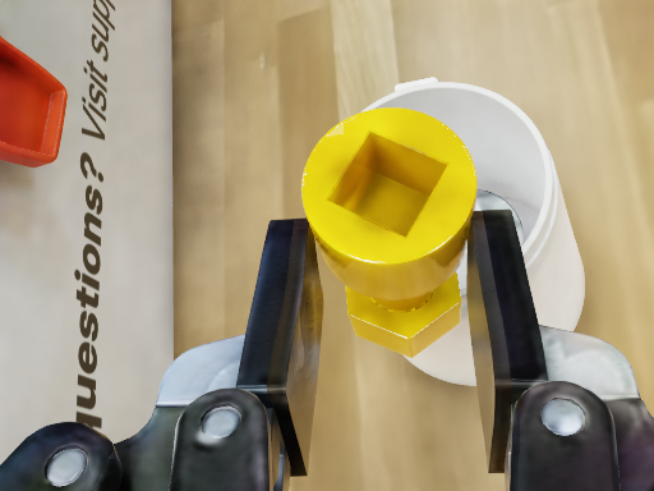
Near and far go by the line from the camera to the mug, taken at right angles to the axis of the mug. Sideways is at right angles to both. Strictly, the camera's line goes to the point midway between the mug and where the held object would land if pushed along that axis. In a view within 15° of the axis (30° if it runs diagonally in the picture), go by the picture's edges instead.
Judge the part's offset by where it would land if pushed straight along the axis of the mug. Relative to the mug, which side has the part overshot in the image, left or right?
Left

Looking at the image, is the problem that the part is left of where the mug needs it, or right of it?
It's left of it.

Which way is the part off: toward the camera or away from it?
Toward the camera, 25.9 mm.

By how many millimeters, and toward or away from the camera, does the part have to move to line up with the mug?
25.9 mm away from the camera.

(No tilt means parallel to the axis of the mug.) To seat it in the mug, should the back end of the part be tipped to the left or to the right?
left

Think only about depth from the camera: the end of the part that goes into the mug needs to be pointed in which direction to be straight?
Toward the camera

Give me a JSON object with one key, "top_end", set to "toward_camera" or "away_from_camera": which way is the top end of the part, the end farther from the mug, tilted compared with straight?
{"top_end": "toward_camera"}

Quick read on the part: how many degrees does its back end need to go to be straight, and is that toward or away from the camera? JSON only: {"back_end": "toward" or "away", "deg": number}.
{"back_end": "away", "deg": 7}
